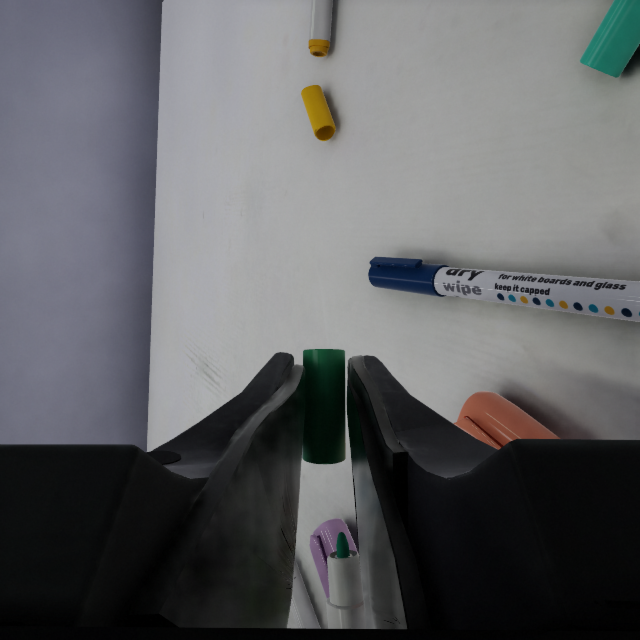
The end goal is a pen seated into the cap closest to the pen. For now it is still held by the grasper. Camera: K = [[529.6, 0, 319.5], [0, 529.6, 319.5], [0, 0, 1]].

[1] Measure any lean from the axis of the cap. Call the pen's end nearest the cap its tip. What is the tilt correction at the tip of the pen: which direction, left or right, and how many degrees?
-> Right, 5°
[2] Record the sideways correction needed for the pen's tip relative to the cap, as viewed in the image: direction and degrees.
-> Right, 5°
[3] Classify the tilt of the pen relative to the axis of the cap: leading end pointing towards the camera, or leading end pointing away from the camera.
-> Away
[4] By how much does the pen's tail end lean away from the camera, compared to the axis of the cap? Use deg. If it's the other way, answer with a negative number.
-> -3
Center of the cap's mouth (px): [324, 460]
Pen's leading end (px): [341, 531]
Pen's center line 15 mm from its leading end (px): [346, 587]
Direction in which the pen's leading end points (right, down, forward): [-0.09, -0.99, 0.13]
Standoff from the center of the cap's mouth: 20.8 mm
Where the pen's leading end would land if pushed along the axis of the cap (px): [341, 457]
